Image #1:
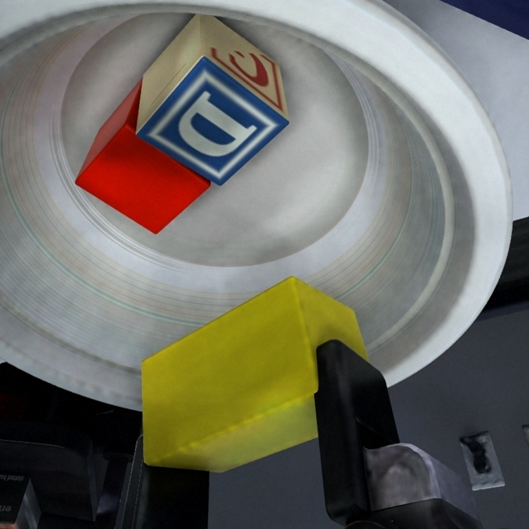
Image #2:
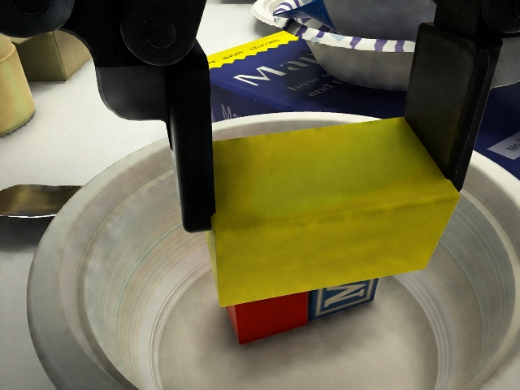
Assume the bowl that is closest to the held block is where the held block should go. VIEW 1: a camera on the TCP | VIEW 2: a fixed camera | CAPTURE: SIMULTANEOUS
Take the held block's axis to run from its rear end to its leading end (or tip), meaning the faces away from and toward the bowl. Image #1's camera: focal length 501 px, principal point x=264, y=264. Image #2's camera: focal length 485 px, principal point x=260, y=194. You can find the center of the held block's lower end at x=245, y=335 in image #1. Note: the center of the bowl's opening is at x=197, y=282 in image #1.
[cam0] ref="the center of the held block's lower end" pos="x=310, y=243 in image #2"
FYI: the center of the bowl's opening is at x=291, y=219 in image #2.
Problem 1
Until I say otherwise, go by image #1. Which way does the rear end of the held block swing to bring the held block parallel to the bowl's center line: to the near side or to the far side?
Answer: Near side
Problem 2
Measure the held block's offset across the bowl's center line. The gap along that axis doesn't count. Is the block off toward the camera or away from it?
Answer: away
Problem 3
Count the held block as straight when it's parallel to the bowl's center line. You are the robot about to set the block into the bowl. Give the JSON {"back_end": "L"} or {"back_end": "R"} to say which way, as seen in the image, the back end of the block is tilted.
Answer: {"back_end": "R"}
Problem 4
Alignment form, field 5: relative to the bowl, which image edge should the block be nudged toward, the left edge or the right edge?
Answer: Left edge
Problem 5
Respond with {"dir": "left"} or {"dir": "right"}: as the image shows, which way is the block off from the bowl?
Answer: {"dir": "right"}
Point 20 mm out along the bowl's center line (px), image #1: x=187, y=345
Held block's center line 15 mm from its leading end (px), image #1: x=253, y=386
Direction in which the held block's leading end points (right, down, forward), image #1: [-0.16, -0.82, 0.55]
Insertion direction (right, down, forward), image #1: [0.02, -0.72, 0.69]
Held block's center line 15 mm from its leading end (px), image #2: x=316, y=207
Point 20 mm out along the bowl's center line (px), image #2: x=289, y=164
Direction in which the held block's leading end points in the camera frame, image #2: [-0.03, 0.67, 0.74]
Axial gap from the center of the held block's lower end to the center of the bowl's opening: 6 mm
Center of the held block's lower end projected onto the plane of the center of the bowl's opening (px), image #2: x=310, y=260
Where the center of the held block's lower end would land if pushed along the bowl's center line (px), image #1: x=246, y=318
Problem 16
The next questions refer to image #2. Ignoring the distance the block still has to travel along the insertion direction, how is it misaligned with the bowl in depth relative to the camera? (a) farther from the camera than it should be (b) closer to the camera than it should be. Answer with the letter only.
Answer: b
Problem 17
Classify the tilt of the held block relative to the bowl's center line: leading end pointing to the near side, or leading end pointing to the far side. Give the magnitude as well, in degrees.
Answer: 13° to the far side
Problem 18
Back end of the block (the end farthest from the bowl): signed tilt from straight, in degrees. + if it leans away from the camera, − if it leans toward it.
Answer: -13°
